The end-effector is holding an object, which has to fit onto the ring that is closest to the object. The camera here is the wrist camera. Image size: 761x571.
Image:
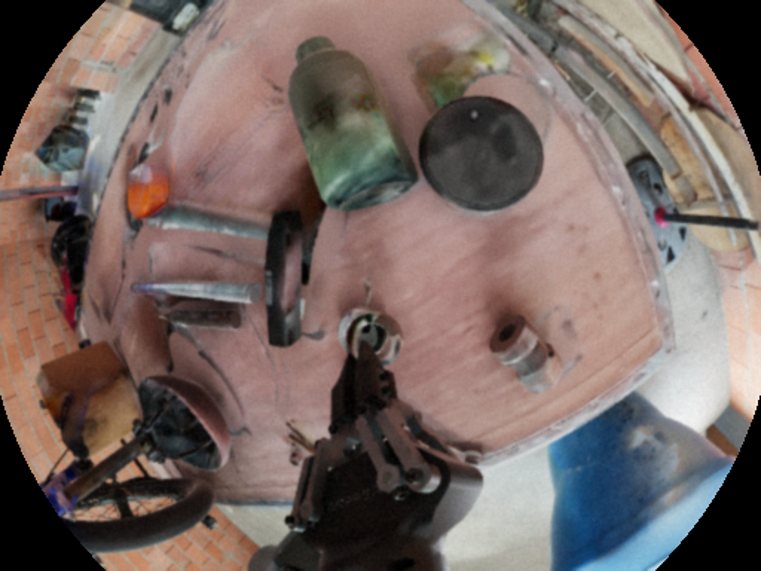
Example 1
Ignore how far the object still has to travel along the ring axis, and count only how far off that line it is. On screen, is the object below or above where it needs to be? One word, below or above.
above
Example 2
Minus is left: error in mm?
14 mm
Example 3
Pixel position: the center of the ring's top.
(360, 335)
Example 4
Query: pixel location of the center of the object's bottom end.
(376, 337)
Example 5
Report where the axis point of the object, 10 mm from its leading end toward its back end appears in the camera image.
(372, 341)
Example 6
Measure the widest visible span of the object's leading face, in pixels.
55
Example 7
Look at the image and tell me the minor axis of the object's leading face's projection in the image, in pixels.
50
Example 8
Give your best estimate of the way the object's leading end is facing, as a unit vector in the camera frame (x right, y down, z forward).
[0.27, -0.10, 0.96]
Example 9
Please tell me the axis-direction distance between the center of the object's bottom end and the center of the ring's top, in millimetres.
6
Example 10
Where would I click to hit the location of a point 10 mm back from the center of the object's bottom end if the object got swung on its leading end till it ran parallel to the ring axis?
(372, 342)
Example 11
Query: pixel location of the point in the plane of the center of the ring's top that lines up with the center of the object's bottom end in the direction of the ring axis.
(379, 334)
